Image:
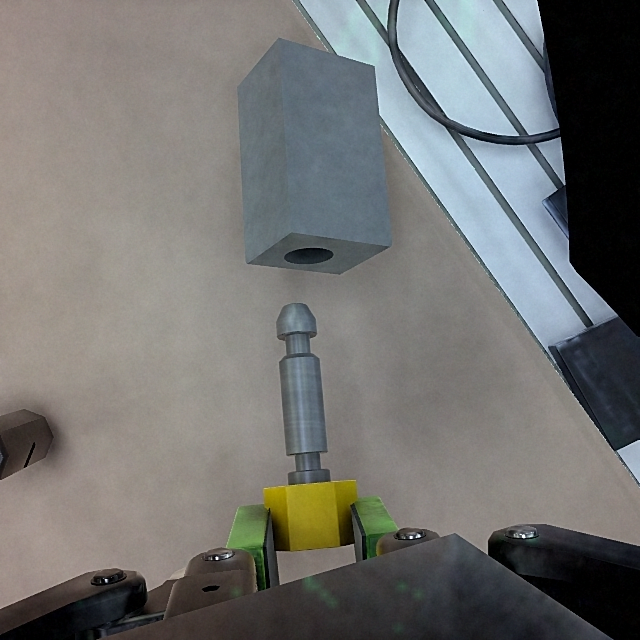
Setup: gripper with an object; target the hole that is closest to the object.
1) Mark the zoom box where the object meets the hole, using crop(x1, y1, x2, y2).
crop(170, 220, 430, 480)
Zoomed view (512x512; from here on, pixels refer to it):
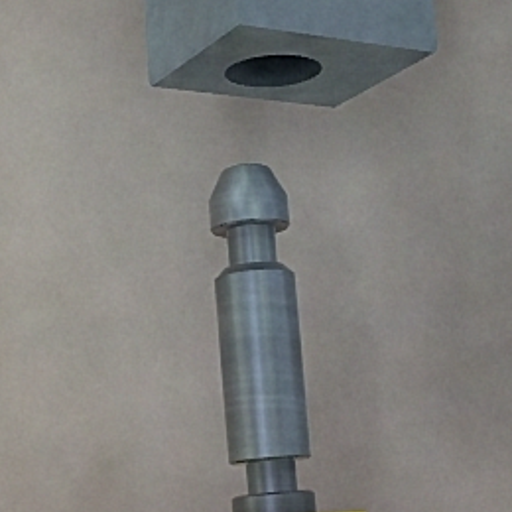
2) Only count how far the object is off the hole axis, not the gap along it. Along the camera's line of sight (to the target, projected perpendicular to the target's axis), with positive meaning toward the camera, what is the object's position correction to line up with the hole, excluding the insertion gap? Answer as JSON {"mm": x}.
{"mm": -2}
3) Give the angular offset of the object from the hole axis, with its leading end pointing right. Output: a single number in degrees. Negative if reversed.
-1
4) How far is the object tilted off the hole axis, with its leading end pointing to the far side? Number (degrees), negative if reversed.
-1
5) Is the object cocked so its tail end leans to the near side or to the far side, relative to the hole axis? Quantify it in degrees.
Far side, 1°
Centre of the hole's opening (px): (273, 71)
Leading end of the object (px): (245, 169)
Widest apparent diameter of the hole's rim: 98 px
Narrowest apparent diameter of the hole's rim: 32 px
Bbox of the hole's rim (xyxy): [224, 54, 322, 87]
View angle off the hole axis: 71°
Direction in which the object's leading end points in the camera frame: [-0.09, -0.97, 0.23]
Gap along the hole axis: 13 mm
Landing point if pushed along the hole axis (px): (238, 68)
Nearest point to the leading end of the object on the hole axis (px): (280, 171)
